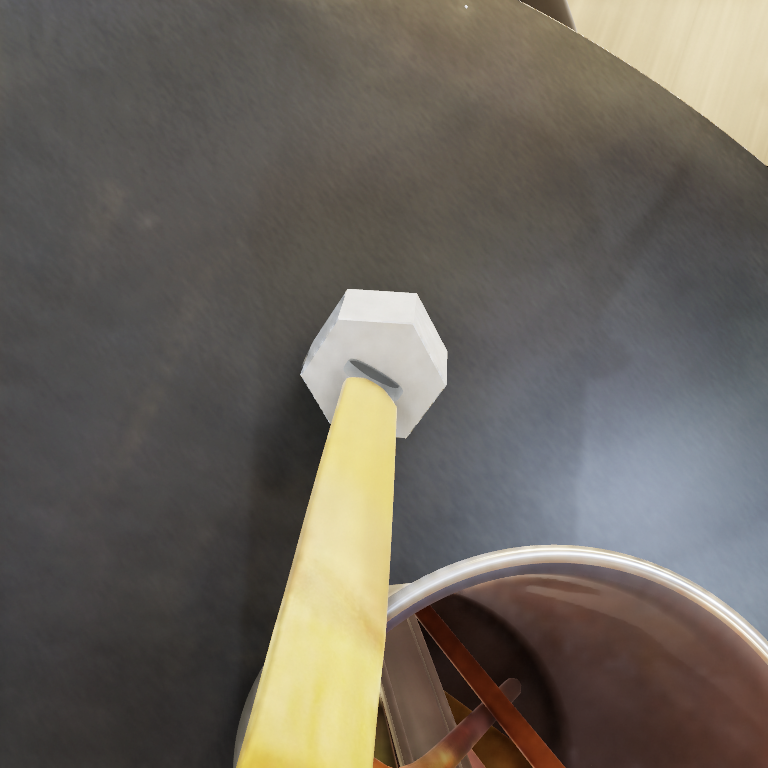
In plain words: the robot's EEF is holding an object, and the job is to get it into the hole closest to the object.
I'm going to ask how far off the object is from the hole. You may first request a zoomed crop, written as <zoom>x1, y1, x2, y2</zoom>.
<zoom>260, 310, 470, 520</zoom>
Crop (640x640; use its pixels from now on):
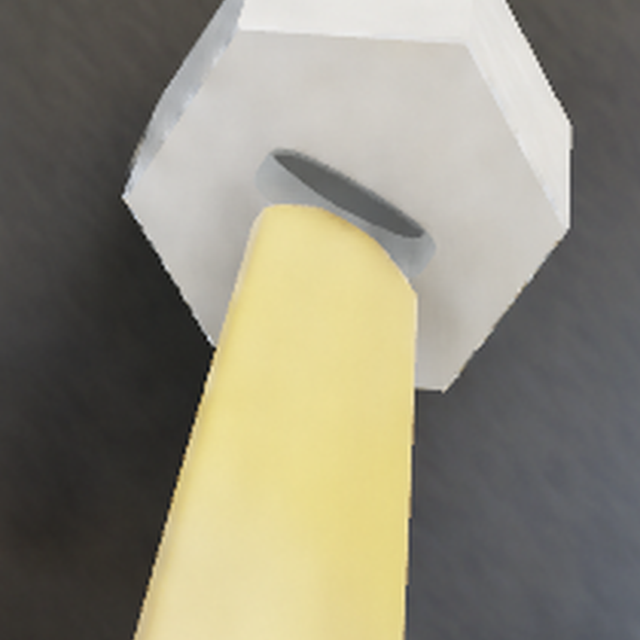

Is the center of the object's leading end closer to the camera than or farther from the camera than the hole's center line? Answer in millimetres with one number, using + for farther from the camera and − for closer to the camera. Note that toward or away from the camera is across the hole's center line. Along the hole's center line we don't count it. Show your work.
Leading end at [337, 245], hole at [344, 214]
Gap along the axis ≈ 4.2 mm
Pushed straight in, it lands at [341, 228]
Its miss has a component of 14.5 px farther from the camera
Scale that way ≈ 8.12 px/mm
Offset = 14.5 / 8.12 = 1.8 mm
=> +1.8

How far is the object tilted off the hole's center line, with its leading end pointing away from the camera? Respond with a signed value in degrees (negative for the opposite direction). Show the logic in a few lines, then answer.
Leading end at [337, 245]
50 mm back along its center line: [295, 449]
If it were straight, that would be at [292, 476]
The difference has a component of 26.9 px closer to the camera
At about 9.32 px/mm, that's 26.9 / 9.32 = 2.9 mm
Its rear end leans asin(2.9 / 50) = 3° that way, so its leading end points farther from the camera
=> +3

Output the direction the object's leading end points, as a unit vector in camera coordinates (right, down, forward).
[0.06, -0.37, 0.93]

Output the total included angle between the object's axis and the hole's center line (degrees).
3°
